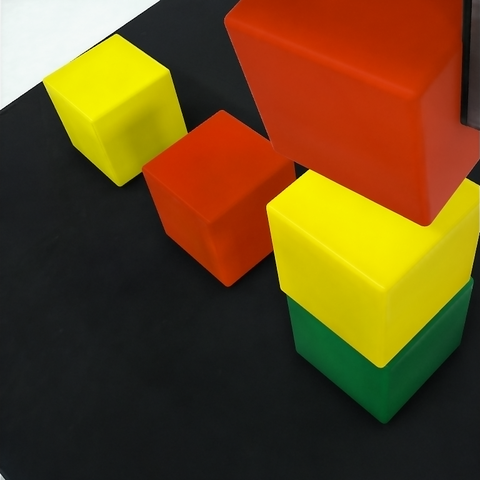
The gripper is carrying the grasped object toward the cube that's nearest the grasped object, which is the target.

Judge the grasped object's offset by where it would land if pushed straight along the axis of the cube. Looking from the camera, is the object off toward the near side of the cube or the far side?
Near side
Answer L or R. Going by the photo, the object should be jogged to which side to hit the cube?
L
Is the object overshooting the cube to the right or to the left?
right
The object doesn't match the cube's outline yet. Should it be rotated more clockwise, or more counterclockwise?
It should be rotated more clockwise.
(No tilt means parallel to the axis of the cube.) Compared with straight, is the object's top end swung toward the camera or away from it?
The top end is swung toward the camera.
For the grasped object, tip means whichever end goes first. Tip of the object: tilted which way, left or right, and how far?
6° to the right
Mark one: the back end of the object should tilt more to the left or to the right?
right
